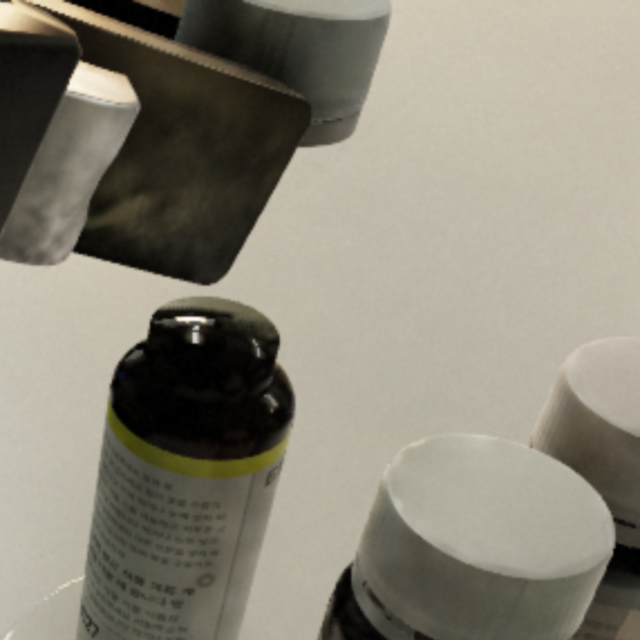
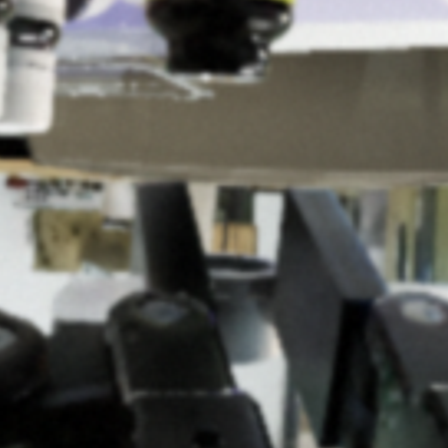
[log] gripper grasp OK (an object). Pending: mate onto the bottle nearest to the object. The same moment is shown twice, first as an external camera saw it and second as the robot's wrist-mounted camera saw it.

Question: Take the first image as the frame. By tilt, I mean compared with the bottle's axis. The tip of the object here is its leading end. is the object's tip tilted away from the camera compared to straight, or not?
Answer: no
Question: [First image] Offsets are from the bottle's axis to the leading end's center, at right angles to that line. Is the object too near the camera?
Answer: No
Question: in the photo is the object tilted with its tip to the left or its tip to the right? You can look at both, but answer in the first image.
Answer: left
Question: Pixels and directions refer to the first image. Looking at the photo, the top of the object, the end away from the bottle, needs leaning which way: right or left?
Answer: left
